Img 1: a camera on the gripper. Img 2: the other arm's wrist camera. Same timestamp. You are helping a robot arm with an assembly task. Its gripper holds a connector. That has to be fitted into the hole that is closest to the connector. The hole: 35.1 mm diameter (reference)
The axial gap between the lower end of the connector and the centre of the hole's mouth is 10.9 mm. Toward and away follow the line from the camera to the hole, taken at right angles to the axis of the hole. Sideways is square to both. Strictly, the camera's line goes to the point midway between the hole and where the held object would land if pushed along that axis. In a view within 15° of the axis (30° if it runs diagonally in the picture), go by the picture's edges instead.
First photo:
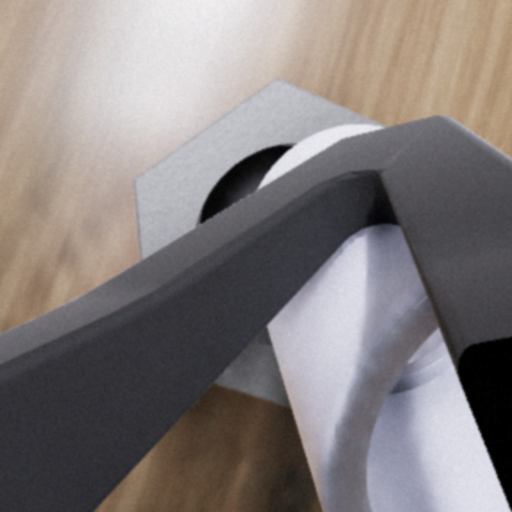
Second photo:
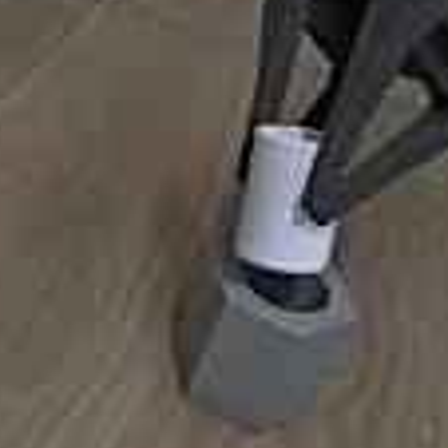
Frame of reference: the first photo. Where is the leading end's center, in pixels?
[347, 222]
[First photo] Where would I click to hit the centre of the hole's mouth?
[296, 242]
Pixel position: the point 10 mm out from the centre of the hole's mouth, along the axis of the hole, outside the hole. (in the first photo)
[304, 252]
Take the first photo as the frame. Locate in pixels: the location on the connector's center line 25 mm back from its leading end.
[419, 310]
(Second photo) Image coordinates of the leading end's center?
[280, 259]
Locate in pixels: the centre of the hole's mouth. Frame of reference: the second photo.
[285, 282]
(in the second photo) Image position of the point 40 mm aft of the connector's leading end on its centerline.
[302, 141]
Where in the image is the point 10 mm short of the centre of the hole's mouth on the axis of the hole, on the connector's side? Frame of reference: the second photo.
[295, 258]
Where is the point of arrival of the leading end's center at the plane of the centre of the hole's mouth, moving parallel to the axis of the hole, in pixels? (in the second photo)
[269, 285]
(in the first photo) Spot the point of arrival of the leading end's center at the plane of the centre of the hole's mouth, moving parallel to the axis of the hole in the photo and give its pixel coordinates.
[333, 214]
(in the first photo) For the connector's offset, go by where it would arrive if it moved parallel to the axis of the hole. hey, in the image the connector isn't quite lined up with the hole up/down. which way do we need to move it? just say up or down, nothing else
down
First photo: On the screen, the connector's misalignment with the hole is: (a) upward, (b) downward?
(a) upward
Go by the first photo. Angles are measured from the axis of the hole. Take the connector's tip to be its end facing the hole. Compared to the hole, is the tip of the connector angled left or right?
Left.
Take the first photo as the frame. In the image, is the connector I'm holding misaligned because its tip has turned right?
No
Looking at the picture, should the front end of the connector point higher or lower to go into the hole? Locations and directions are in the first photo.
lower
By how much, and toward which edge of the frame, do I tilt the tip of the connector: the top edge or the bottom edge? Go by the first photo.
16° toward the bottom edge
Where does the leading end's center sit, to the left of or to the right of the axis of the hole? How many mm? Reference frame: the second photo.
left, 4.9 mm
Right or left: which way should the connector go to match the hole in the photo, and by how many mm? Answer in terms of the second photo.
Right, 4.9 mm
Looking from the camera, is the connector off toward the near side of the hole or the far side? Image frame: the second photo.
Near side
